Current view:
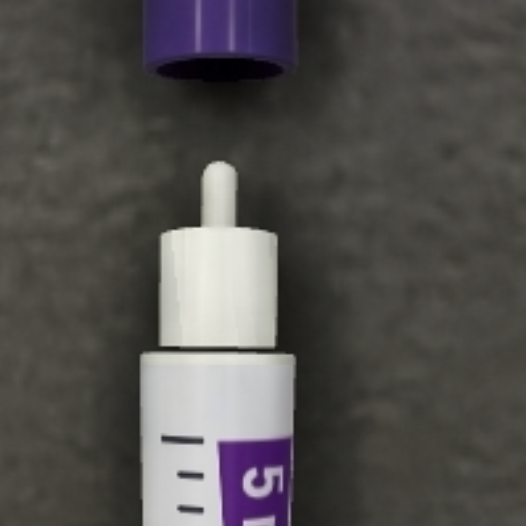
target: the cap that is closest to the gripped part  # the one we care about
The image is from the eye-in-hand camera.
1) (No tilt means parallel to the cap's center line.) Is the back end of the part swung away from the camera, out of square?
No
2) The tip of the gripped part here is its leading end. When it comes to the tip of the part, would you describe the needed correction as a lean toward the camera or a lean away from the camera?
Toward
